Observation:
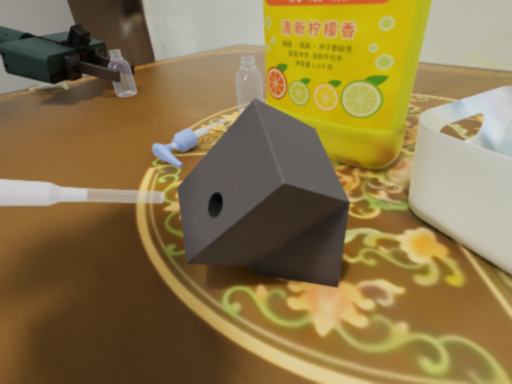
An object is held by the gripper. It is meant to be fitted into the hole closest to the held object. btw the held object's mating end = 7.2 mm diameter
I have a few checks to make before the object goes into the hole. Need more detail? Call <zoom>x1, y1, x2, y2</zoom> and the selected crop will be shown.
<zoom>60, 70, 280, 290</zoom>
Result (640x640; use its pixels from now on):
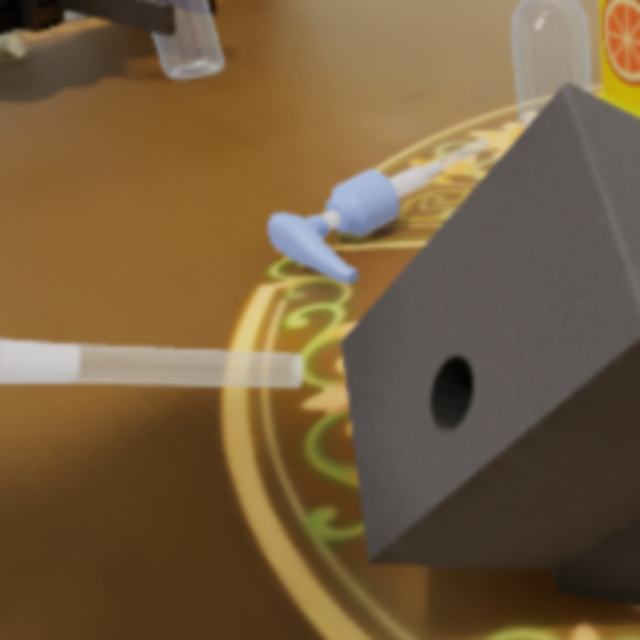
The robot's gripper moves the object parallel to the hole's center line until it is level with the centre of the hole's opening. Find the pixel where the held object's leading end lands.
(461, 400)
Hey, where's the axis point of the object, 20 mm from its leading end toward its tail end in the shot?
(140, 366)
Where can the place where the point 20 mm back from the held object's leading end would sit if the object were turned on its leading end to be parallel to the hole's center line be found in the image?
(146, 343)
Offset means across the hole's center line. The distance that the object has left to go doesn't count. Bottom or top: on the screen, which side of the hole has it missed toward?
bottom
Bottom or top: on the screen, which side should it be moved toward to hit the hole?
top
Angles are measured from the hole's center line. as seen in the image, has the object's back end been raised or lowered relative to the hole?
it's been lowered.
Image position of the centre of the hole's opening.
(451, 392)
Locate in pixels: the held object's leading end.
(297, 370)
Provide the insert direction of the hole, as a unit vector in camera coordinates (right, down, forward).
[0.75, 0.18, 0.64]
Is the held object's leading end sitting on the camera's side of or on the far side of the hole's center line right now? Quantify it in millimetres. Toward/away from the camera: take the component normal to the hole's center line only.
3.3 mm to the camera's side
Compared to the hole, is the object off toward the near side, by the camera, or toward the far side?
Toward the near side, 3.3 mm.
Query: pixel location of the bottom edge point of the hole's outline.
(444, 428)
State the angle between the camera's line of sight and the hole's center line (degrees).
57
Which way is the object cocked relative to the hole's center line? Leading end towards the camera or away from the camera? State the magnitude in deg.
3° towards
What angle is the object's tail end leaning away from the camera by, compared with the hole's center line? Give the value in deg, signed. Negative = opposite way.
3
